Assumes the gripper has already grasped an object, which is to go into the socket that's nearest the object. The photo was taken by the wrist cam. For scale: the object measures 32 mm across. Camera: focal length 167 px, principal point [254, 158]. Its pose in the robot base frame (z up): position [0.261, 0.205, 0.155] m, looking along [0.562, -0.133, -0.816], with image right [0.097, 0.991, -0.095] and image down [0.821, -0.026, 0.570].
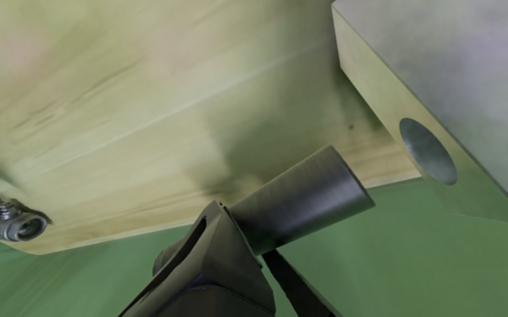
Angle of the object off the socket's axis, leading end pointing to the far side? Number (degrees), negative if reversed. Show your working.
Leading end at [352, 171]
50 mm back along its center line: [266, 217]
If it were straight, that would be at [260, 208]
The difference has a component of 1.9 px to the far side
At about 0.85 px/mm, that's 1.9 / 0.85 = 2.2 mm
Its back end leans asin(2.2 / 50) = 3° that way, so its leading end points to the near side
Answer: -3
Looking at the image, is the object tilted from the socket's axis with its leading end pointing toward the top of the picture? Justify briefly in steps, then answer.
Leading end at [352, 171]
50 mm back along its center line: [266, 217]
If it were straight, that would be at [260, 208]
The difference has a component of 10.8 px toward the bottom of the picture
At about 1.86 px/mm, that's 10.8 / 1.86 = 5.8 mm
Its back end leans asin(5.8 / 50) = 7° that way, so its leading end points toward the top of the picture
Answer: yes
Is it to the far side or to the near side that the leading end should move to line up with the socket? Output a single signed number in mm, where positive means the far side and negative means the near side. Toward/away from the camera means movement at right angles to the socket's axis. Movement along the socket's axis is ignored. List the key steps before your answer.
Leading end at [352, 171], socket at [423, 150]
Gap along the axis ≈ 29.3 mm
Pushed straight in, it lands at [433, 139]
Its miss has a component of 14.9 px to the near side
Scale that way ≈ 1.1 px/mm
Offset = 14.9 / 1.1 = 13.5 mm
Answer: 13.5
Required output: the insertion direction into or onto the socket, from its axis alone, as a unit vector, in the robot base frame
[-0.51, 0.86, 0.00]
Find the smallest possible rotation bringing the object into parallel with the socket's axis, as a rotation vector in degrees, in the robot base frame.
[3, 2, -7]
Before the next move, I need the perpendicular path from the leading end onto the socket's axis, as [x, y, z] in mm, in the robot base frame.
[9.8, 5.8, -7.8]
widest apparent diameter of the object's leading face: 78 px
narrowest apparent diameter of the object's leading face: 1 px
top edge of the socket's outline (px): [401, 119]
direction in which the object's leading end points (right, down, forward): [0.73, -0.55, -0.41]
